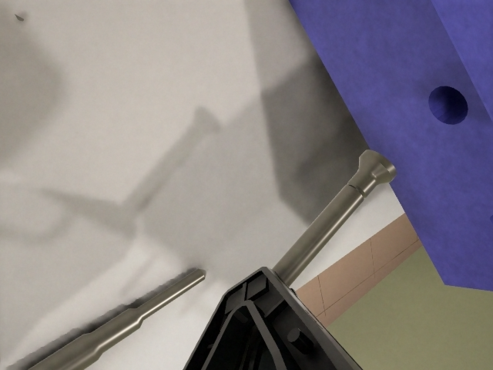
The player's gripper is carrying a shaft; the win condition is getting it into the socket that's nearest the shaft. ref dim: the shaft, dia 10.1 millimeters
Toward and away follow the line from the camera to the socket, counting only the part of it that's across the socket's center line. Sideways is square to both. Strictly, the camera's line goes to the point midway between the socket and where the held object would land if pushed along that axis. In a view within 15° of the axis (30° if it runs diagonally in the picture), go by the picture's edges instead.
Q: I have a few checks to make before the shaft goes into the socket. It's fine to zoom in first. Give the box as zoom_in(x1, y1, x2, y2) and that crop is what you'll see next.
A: zoom_in(250, 60, 480, 290)
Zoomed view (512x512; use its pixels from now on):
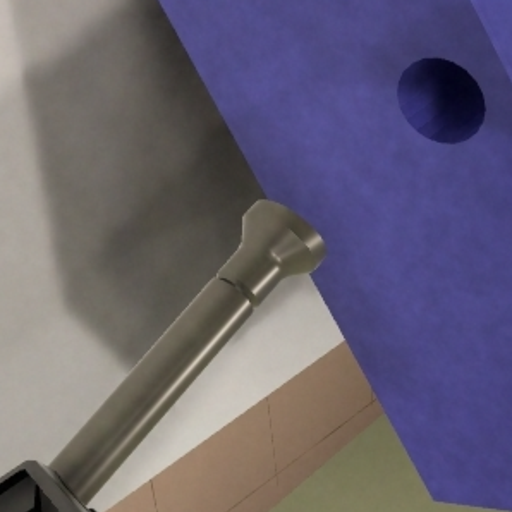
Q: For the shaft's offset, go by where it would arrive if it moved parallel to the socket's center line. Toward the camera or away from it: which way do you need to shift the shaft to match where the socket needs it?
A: Toward
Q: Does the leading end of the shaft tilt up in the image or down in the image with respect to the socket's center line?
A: up
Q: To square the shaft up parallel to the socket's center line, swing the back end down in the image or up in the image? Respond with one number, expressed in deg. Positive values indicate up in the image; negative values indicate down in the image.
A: 11
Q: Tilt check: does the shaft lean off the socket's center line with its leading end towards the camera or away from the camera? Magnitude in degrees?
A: towards, 15 degrees
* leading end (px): x=291, y=227
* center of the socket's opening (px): x=439, y=101
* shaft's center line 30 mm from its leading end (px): x=124, y=419
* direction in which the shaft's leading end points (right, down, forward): [0.67, -0.72, 0.16]
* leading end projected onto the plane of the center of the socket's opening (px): x=420, y=129
